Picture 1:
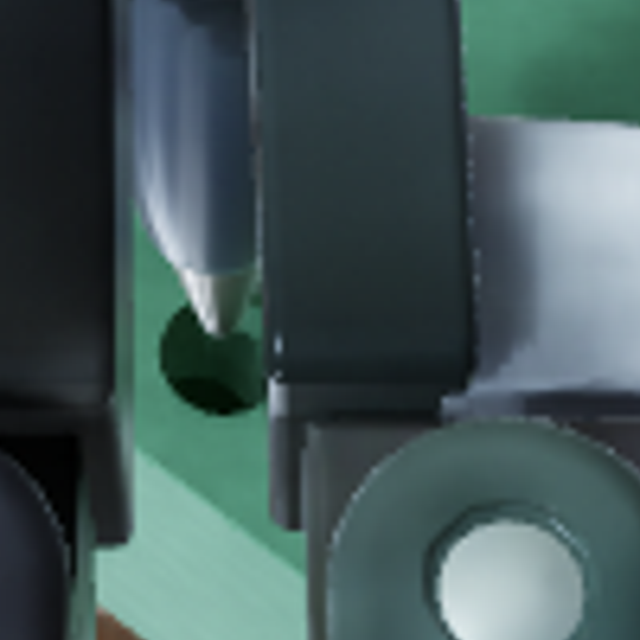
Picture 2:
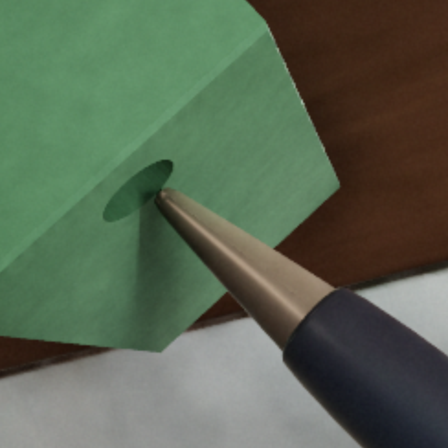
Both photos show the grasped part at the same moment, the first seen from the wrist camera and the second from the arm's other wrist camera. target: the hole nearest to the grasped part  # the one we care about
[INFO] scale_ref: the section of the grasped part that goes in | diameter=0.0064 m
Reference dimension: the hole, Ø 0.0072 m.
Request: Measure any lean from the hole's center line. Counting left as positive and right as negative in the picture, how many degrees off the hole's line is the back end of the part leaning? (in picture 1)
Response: 6°

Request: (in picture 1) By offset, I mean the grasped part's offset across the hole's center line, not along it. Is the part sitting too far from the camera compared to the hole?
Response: Yes
